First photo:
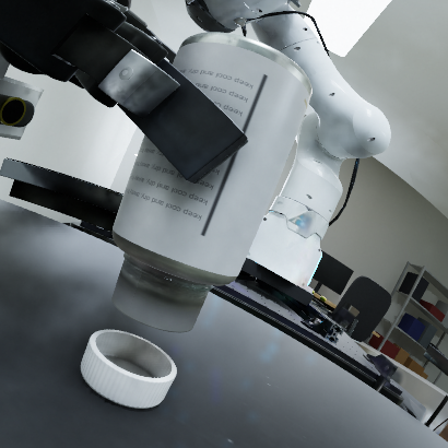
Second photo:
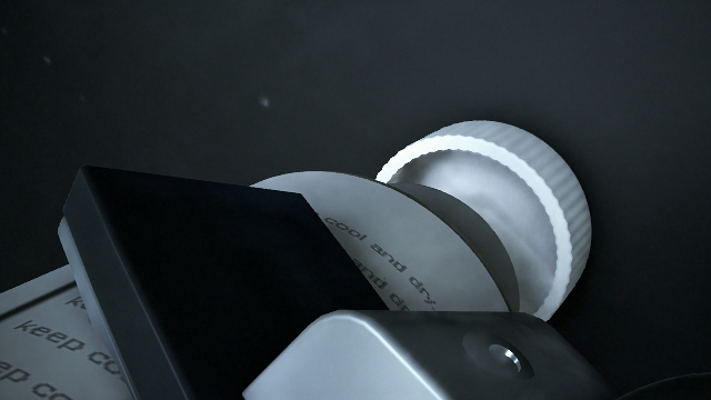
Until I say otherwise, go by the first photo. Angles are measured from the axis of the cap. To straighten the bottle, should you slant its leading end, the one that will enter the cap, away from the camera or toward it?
toward
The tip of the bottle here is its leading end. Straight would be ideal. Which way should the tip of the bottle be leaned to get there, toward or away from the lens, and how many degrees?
Toward the lens, 3.1°
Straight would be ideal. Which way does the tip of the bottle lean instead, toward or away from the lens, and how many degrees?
Away from the lens, 3.1°
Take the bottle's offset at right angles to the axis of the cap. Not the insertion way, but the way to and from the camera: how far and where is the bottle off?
0.7 mm too far from the camera
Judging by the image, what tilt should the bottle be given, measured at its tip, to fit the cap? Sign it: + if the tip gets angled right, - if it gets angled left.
-3.5°
